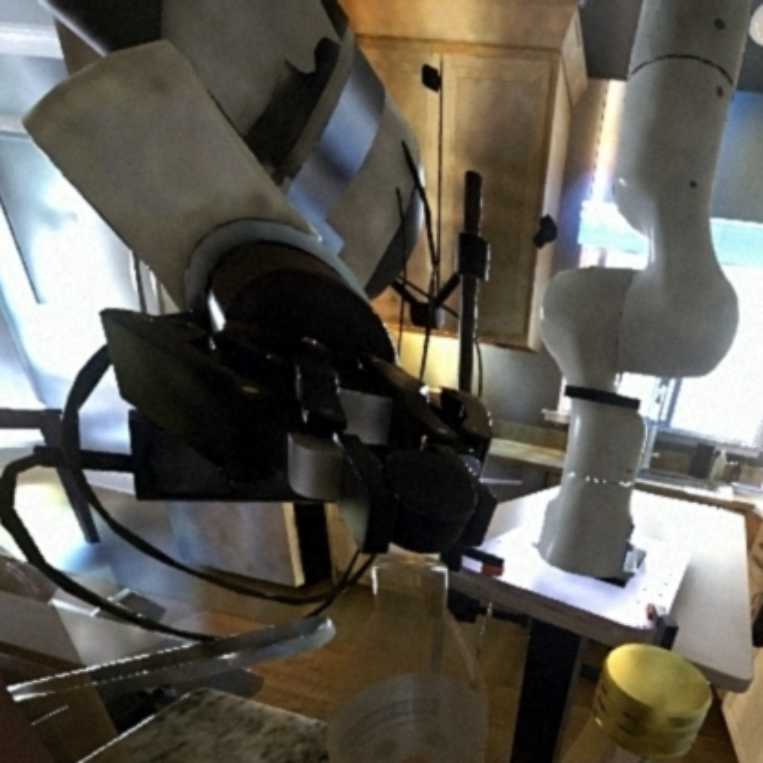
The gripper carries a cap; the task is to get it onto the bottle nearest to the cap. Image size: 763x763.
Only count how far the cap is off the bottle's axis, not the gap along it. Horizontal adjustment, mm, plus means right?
-1.9 mm
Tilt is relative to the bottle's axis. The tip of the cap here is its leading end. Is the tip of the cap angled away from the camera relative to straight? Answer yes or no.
yes
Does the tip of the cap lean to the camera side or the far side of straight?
It leans to the far side, by 29°.
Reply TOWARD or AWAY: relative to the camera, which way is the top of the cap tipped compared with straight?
TOWARD
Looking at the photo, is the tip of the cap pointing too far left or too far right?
It's pointing too far left.
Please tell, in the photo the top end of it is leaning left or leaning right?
right
